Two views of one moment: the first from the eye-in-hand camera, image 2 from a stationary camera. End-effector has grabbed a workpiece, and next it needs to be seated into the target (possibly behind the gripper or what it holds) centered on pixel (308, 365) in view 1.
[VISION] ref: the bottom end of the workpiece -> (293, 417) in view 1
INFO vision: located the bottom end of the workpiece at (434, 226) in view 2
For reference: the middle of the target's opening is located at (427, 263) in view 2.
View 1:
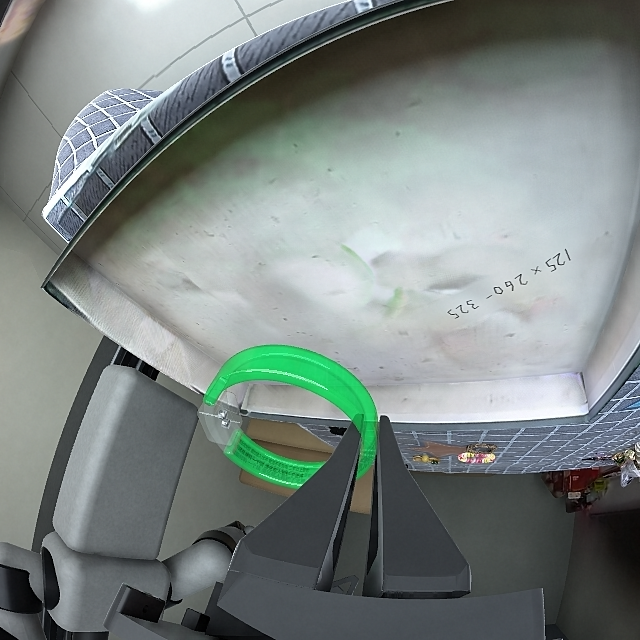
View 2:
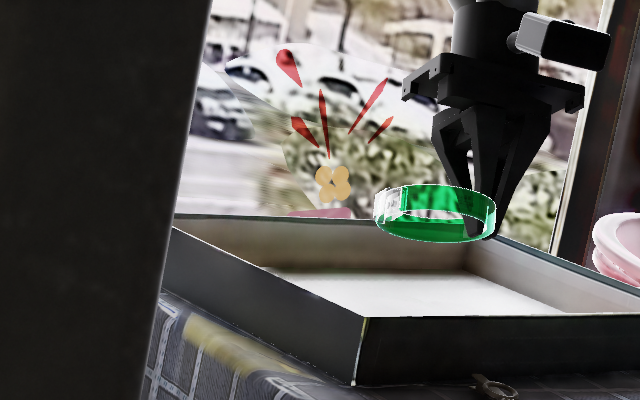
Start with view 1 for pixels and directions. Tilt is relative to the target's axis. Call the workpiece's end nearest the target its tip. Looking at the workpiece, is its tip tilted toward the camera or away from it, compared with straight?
away

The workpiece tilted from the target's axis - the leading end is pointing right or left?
right

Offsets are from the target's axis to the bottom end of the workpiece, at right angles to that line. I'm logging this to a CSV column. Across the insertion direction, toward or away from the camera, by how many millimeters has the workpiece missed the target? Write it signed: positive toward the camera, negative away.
-2

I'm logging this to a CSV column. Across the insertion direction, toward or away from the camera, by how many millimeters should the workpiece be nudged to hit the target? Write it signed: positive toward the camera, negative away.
2
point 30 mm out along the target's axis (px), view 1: (292, 429)
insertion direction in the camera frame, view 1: [0.21, -0.83, 0.51]
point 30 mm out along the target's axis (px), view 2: (437, 216)
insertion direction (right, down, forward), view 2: [-0.19, 0.97, 0.16]
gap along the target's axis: 24 mm
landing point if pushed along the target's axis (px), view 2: (426, 264)
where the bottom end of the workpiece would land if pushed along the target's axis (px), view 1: (306, 366)

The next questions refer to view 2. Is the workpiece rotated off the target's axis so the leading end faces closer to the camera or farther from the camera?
closer

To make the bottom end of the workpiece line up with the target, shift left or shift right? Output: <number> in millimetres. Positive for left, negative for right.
-1

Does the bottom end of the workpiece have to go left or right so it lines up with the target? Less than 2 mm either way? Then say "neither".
neither
